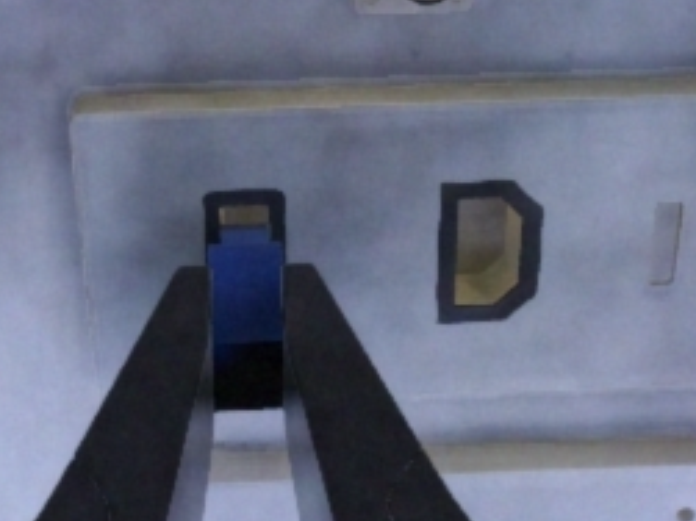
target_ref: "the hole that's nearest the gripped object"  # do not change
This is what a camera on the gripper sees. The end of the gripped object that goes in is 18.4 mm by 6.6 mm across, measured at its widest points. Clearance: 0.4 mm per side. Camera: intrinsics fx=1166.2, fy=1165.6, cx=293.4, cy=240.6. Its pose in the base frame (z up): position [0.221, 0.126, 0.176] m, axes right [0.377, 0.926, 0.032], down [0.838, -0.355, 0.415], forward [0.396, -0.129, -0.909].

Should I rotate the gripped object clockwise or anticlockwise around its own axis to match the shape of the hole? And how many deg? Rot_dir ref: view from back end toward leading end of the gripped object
Clockwise, 1°
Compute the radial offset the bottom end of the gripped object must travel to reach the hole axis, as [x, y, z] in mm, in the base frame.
[2.5, -1.3, 0.0]
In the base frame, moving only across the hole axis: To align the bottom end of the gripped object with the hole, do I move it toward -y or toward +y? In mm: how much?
-y, 1.3 mm
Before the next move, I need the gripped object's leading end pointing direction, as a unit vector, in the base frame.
[-0.01, -0.01, -1.00]
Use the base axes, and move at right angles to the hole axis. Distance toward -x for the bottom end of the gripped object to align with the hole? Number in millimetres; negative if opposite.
-2.5
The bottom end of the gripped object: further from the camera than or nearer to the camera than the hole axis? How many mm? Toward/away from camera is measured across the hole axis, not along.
Nearer, 2.8 mm
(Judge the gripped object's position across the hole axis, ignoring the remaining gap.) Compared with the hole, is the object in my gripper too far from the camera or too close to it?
It's too close to the camera.
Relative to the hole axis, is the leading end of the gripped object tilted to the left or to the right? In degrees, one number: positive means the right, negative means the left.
-1
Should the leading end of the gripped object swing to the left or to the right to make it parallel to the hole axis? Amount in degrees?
Right, 1°
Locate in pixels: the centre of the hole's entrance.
[246, 264]
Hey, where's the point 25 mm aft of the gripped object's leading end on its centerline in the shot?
[249, 373]
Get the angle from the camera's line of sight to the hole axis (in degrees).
26°
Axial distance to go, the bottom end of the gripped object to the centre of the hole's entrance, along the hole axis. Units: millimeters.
11.9 mm
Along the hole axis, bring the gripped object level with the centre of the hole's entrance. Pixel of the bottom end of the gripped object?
[248, 247]
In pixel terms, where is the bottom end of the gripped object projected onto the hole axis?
[246, 300]
